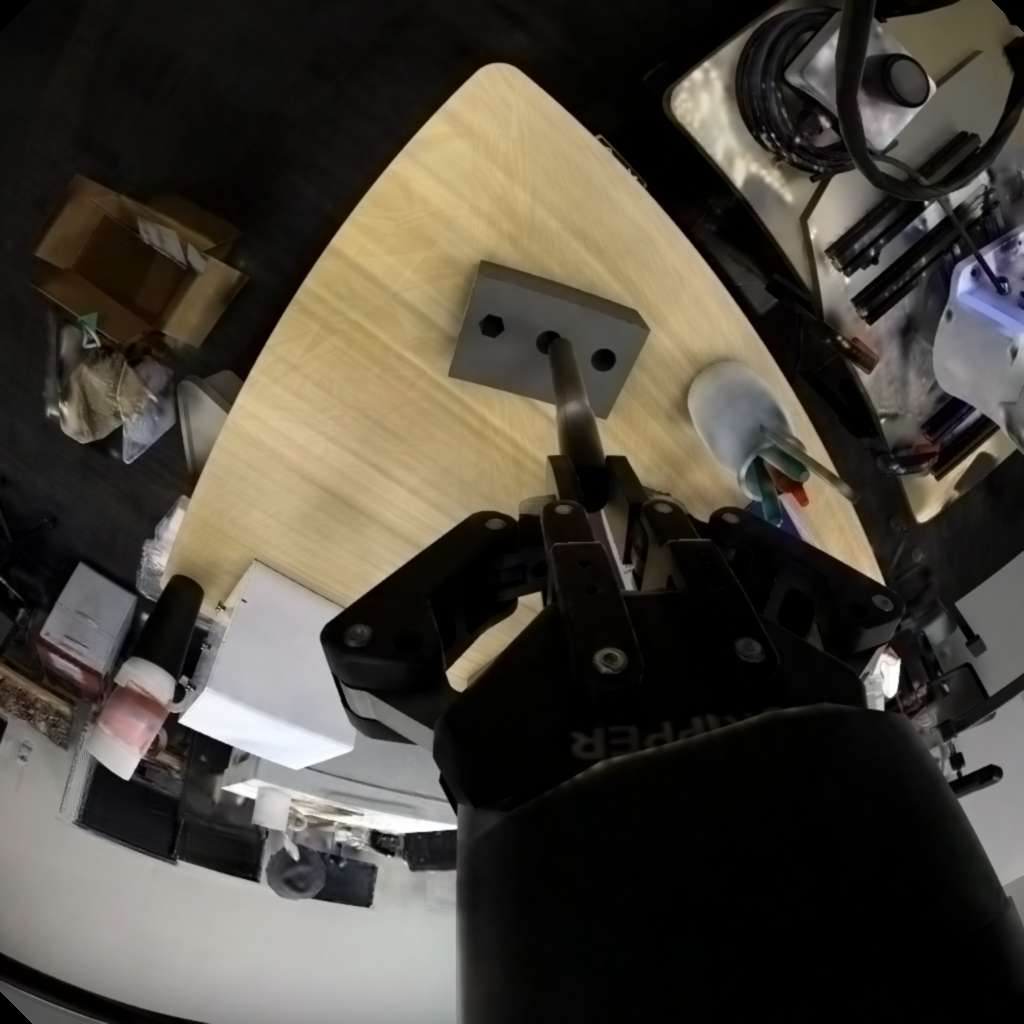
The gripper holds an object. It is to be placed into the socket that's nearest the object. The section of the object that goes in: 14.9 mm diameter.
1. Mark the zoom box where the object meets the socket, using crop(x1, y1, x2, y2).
crop(500, 300, 610, 410)
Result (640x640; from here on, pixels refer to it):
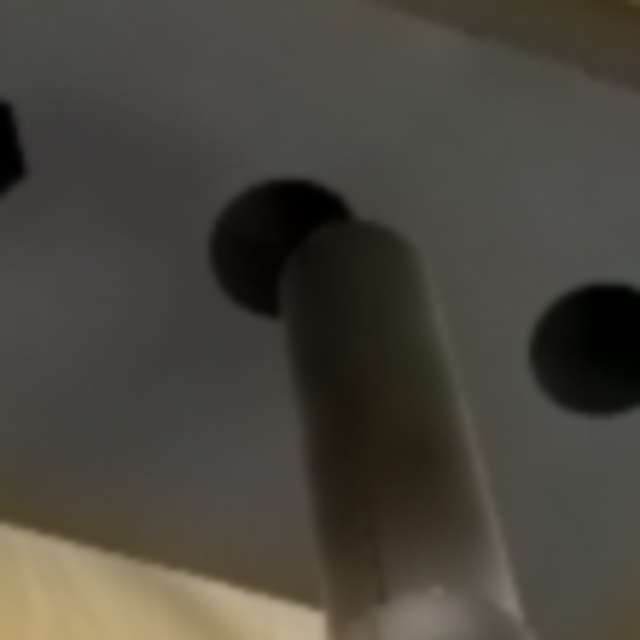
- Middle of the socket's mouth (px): [286, 249]
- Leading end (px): [354, 288]
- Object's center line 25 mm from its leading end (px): [375, 388]
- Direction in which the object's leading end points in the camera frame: [0.01, -0.65, 0.76]
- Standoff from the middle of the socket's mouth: 23 mm
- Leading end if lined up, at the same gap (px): [304, 338]
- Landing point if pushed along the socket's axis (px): [332, 202]
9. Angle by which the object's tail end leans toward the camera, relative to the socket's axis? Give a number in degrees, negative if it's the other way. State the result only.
+2
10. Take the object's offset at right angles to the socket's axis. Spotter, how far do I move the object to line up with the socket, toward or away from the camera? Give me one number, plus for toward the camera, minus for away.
-4 mm
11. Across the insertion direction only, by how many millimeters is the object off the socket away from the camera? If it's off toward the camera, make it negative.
-4 mm
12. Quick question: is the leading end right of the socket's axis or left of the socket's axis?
Right
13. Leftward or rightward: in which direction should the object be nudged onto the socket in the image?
Leftward
